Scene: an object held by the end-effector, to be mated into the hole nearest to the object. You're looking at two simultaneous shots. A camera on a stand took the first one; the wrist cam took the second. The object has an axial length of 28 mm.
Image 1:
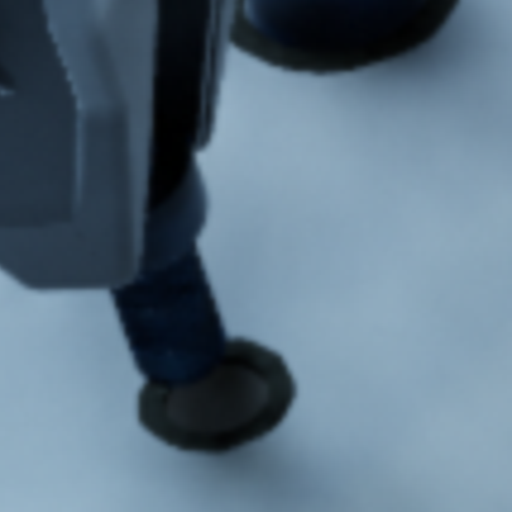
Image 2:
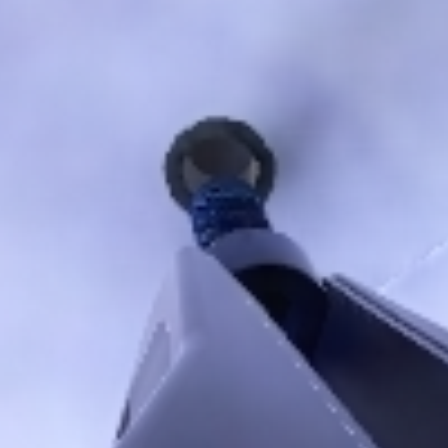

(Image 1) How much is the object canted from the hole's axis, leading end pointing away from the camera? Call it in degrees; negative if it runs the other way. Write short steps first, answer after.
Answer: Leading end at (181, 350)
10 mm back along its center line: (158, 283)
If it were straight, that would be at (162, 270)
The difference has a component of 11.4 px closer to the camera
At about 8.54 px/mm, that's 11.4 / 8.54 = 1.3 mm
Its back end leans asin(1.3 / 10) = 7° that way, so its leading end points farther from the camera
=> 7
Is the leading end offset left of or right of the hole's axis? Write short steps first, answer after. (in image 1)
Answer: Leading end at (181, 350), hole at (215, 394)
Gap along the axis ≈ 6.2 mm
Pushed straight in, it lands at (192, 399)
Its miss has a component of 23.5 px left
Scale that way ≈ 11.84 px/mm
Offset = 23.5 / 11.84 = 2.0 mm
=> Left
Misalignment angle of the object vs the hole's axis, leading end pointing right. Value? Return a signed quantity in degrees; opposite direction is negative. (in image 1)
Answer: 3
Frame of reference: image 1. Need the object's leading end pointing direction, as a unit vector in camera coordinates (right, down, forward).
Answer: [0.19, 0.59, 0.79]
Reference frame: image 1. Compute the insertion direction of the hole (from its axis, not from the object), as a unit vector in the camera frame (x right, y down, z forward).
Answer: [0.16, 0.70, 0.70]
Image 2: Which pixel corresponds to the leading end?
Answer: (224, 207)
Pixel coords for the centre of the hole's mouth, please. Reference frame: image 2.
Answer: (219, 172)
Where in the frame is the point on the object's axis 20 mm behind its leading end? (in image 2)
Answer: (250, 286)
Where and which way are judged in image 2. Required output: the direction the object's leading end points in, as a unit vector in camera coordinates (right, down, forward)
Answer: [-0.16, -0.43, 0.89]
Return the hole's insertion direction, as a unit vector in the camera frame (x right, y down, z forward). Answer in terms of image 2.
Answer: [-0.02, -0.43, 0.90]
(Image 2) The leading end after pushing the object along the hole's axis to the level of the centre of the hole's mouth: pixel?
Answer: (225, 187)
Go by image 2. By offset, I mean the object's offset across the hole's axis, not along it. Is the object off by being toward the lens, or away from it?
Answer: Away from the lens, 1.8 mm.
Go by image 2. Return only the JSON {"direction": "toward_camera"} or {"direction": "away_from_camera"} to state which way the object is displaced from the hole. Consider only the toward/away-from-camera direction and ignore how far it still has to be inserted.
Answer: {"direction": "away_from_camera"}
